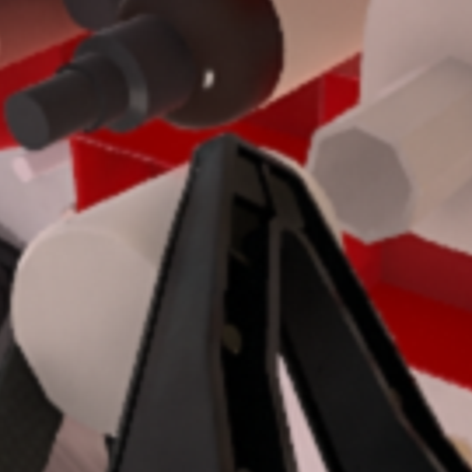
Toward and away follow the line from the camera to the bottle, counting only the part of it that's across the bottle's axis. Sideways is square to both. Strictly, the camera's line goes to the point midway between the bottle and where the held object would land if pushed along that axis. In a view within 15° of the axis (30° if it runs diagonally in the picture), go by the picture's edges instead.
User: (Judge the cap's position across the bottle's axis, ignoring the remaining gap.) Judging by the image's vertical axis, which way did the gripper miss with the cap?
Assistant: Up

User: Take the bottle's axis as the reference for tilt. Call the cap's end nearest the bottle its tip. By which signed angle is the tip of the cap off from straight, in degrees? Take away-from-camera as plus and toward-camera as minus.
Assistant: +12.8°

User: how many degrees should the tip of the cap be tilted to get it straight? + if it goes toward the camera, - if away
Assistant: +12.8°

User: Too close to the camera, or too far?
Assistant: Too close.

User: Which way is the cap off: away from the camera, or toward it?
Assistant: toward

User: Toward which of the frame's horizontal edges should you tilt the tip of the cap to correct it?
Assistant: Toward the top edge
